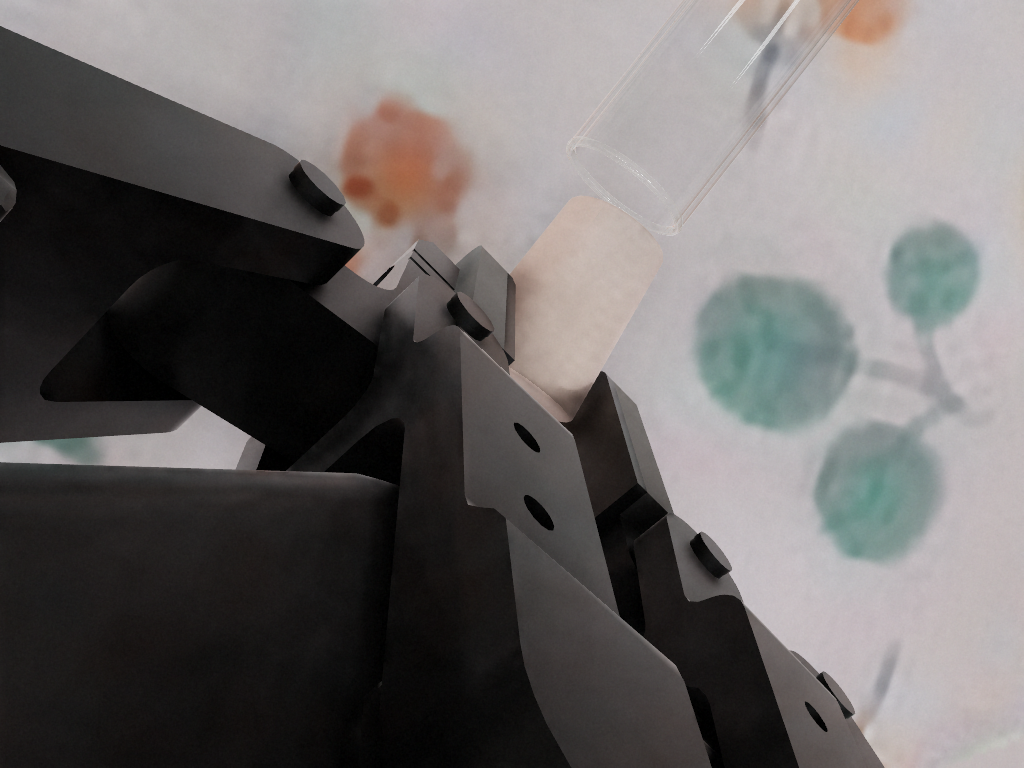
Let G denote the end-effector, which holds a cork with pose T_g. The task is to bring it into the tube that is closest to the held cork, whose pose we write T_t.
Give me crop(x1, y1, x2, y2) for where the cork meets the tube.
crop(420, 30, 790, 400)
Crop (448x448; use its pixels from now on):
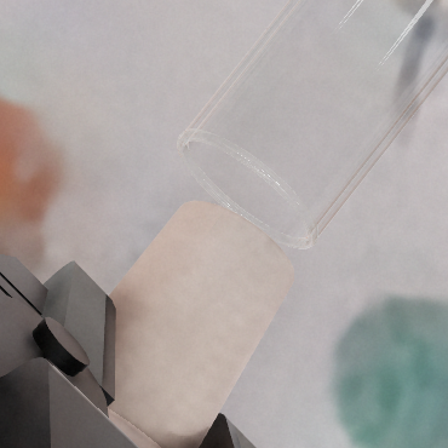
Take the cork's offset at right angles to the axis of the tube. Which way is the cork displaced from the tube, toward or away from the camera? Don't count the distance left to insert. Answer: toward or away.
away
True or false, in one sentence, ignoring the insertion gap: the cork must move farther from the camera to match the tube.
False, it must not move farther from the camera.
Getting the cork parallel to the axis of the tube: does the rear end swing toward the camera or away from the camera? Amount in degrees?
6.0° away
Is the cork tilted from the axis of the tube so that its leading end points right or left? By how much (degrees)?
3.6° left
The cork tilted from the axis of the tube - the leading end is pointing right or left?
Left
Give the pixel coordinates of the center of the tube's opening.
(243, 194)
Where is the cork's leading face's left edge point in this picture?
(182, 202)
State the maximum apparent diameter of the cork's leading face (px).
137
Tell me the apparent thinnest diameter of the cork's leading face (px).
49
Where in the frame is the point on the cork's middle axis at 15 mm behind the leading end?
(168, 344)
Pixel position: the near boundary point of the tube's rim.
(257, 175)
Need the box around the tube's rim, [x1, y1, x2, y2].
[183, 143, 305, 243]
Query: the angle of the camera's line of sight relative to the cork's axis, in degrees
69.6
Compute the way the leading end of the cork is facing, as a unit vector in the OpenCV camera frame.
[0.56, -0.81, 0.16]
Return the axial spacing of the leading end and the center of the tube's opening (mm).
3.6
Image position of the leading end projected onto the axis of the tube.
(224, 218)
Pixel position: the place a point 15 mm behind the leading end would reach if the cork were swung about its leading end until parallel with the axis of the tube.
(160, 341)
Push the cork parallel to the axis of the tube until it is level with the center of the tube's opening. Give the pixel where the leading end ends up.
(257, 218)
